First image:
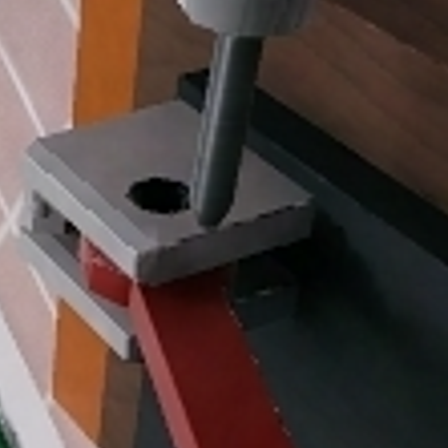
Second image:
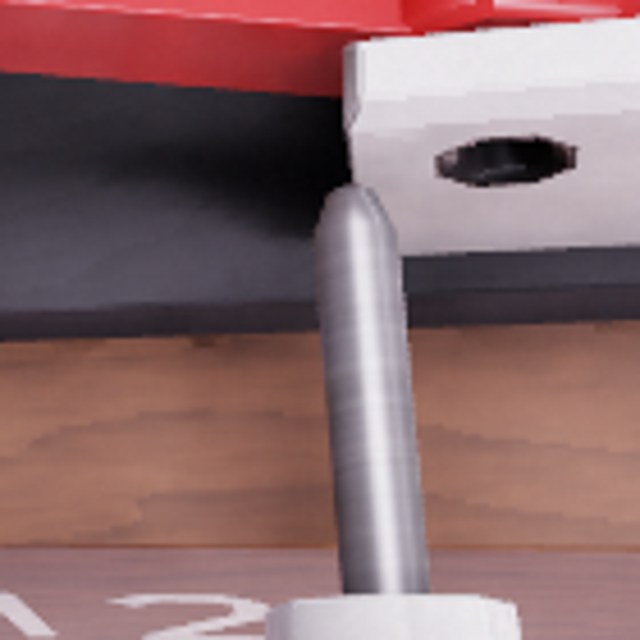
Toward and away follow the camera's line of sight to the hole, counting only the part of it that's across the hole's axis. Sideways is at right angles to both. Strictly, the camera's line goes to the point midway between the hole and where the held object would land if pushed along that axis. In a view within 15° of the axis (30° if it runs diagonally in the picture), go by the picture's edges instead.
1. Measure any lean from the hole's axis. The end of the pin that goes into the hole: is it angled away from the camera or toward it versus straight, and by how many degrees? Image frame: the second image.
Toward the camera, 5°
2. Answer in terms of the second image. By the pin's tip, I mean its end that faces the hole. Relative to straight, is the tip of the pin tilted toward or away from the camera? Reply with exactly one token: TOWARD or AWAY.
TOWARD
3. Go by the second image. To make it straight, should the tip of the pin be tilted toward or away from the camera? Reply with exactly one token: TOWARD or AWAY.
AWAY
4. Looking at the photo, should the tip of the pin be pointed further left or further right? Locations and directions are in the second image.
It should be pointed further right.
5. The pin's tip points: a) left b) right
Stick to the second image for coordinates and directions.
a
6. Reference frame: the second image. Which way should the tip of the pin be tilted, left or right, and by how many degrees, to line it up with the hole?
Right, 2 degrees
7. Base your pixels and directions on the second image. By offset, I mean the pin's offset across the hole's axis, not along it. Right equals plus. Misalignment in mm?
-9.0 mm
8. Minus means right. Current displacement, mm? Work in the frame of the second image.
9.0 mm
